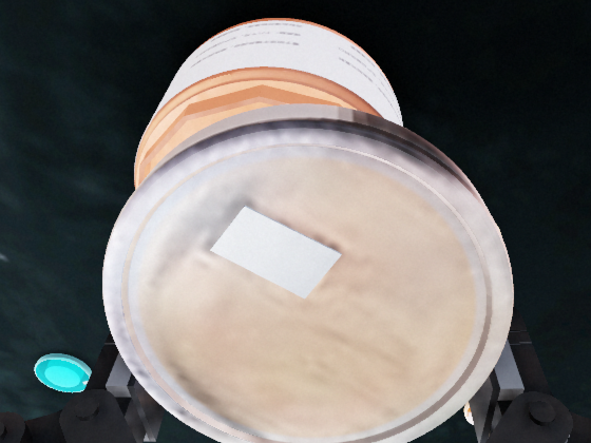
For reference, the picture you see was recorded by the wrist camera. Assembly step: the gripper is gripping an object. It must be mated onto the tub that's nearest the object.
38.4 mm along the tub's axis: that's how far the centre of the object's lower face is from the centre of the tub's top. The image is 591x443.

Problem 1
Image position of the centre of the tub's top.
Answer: [269, 224]

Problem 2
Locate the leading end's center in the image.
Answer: [306, 293]

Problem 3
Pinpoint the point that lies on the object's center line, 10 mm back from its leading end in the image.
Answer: [304, 319]

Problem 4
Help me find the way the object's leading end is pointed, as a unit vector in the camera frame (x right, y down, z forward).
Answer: [0.05, -0.48, 0.87]

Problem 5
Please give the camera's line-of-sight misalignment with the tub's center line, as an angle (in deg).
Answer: 38

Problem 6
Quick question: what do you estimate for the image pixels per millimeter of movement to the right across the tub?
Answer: 3.4

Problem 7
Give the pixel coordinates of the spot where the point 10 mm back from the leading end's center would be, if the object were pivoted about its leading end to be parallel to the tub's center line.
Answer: [304, 326]

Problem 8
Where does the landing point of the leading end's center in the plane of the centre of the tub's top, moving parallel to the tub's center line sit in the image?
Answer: [312, 196]

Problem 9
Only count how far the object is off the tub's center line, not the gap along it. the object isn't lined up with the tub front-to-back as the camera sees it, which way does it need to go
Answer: back, away from the camera

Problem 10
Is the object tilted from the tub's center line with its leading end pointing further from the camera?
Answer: yes

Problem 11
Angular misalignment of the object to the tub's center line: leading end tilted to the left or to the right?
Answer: right

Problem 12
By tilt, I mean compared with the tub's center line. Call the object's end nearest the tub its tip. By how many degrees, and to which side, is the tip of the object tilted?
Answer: 2° to the right
